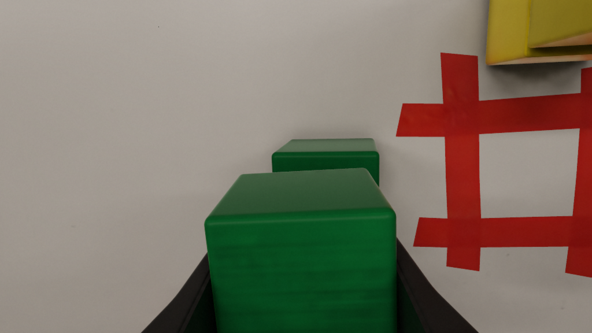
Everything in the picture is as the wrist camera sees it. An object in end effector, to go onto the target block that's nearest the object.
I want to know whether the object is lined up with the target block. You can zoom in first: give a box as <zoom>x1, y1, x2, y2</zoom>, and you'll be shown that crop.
<zoom>190, 93, 430, 333</zoom>
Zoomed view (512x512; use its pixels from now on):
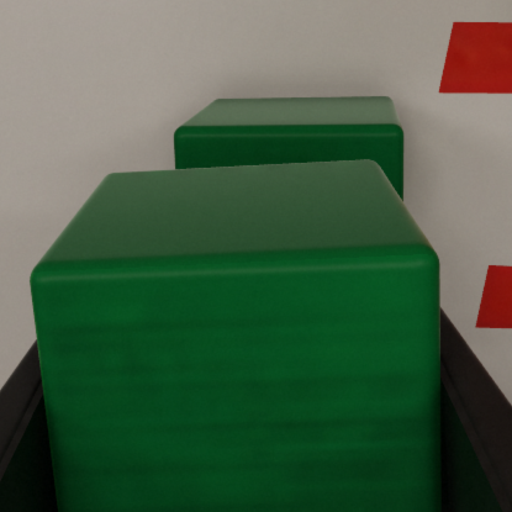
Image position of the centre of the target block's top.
x=286, y=239
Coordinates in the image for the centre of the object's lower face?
x=247, y=292
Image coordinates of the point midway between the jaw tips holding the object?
x=238, y=288
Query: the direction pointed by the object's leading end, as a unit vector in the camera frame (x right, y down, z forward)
[0.04, -0.21, 0.98]
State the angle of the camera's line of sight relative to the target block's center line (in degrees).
19°
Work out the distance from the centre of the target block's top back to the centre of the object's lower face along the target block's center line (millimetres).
26 mm
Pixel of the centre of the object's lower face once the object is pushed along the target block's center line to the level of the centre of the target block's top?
x=265, y=248
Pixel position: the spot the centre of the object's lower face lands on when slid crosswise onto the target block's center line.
x=272, y=282
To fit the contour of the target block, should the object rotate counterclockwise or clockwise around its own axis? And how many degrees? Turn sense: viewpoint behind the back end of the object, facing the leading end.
Clockwise, 1°
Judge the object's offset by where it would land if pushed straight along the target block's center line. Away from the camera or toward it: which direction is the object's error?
Away from the camera.
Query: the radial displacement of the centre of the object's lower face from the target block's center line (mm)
5 mm
